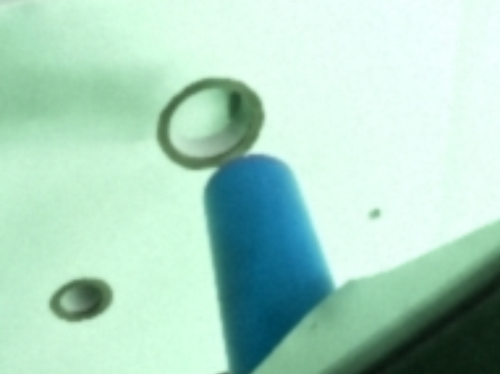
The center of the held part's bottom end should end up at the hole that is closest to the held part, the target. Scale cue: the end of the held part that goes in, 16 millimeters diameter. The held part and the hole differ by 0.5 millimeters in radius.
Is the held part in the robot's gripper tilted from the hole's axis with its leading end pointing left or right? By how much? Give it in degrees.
Right, 6°

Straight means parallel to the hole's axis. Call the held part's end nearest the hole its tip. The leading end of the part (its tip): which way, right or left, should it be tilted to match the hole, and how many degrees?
Left, 6°

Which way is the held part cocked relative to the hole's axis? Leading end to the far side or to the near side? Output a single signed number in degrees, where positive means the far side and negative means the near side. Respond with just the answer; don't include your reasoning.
9

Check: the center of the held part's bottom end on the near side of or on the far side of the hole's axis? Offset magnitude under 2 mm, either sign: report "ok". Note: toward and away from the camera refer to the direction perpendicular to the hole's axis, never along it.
Near side

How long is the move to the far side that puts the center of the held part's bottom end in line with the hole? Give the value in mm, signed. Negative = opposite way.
5.0
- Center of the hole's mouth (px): [211, 124]
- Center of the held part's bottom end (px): [251, 194]
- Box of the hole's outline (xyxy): [168, 88, 252, 159]
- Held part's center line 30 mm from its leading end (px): [284, 322]
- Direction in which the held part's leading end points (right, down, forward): [-0.20, -0.42, 0.89]
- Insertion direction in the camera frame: [-0.35, -0.50, 0.79]
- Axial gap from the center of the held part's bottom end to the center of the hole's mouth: 28.1 mm
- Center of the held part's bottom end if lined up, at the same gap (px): [254, 216]
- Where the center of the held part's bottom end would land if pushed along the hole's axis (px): [207, 104]
